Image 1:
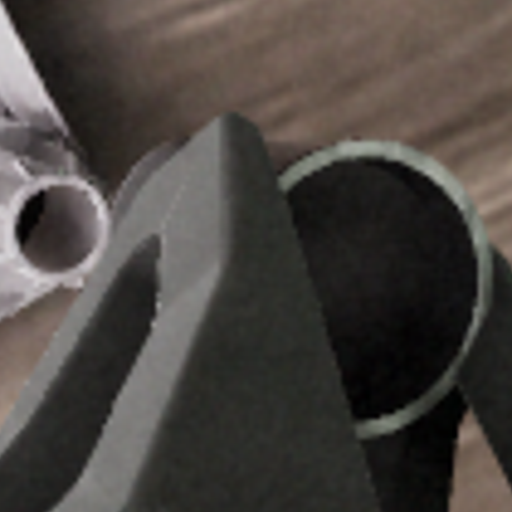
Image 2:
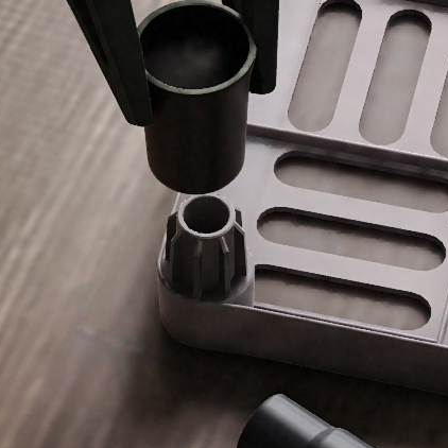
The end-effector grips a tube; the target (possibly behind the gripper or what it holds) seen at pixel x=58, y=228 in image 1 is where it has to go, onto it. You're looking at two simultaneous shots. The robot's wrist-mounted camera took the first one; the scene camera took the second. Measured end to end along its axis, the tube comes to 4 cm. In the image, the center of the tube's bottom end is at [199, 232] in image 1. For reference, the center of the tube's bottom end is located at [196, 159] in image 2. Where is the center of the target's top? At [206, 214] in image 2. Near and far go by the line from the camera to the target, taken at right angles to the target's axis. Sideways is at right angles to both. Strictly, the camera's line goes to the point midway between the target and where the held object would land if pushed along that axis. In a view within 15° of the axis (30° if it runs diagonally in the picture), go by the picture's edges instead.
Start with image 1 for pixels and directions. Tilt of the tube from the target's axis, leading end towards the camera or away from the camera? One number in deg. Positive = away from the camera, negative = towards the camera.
-1.0
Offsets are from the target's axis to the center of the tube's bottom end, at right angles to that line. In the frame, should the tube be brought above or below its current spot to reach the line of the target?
Below
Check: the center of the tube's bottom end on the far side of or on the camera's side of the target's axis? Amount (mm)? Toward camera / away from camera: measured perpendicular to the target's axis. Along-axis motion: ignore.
5.4 mm to the far side
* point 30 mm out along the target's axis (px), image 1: [135, 264]
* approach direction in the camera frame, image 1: [-0.40, -0.10, 0.91]
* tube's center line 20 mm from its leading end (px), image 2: [194, 104]
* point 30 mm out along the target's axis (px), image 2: [206, 134]
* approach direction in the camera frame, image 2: [0.03, 0.60, 0.80]
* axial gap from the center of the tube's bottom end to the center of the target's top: 30.3 mm
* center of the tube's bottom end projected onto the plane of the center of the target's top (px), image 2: [196, 239]
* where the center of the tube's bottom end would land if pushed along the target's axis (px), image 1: [114, 200]
